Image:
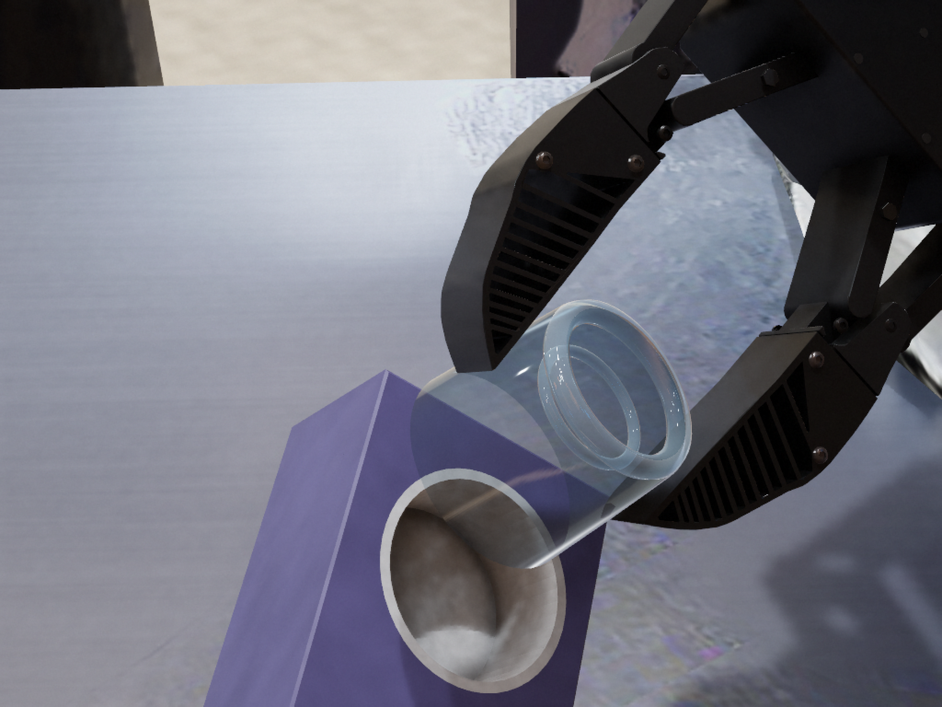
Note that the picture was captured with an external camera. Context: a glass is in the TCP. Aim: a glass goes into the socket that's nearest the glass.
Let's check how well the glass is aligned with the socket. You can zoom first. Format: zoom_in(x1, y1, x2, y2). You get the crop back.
zoom_in(230, 157, 780, 707)
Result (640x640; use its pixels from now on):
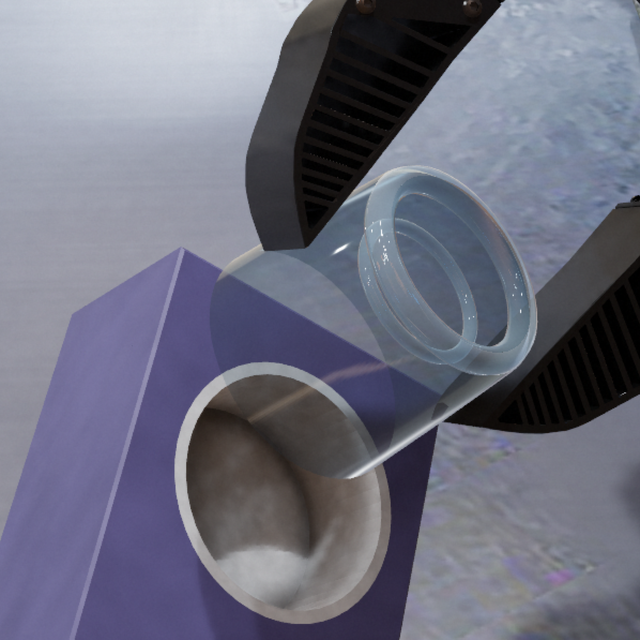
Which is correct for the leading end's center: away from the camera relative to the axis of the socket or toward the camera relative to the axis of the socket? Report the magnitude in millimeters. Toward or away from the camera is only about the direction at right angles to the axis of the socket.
Toward, 5.3 mm
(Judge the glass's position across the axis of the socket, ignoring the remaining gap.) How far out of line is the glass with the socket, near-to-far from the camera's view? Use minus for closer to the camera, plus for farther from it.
-5.3 mm
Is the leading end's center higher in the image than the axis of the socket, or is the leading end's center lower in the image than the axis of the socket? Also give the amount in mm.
Higher, 22.3 mm
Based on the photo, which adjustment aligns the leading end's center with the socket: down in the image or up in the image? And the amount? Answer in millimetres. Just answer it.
Down, 22.3 mm
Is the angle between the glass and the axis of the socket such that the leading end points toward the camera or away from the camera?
Toward
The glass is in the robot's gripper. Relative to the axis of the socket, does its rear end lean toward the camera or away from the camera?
Away
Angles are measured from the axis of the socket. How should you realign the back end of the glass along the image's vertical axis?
Tilt it down
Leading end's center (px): (305, 362)
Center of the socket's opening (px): (287, 490)
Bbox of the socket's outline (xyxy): [186, 375, 380, 610]
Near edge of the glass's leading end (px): (228, 390)
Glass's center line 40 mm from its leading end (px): (448, 270)
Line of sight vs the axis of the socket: 39°
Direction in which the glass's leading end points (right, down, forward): [-0.66, 0.47, 0.59]
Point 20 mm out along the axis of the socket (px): (344, 466)
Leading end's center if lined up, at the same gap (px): (369, 456)
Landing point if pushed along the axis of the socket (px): (226, 400)
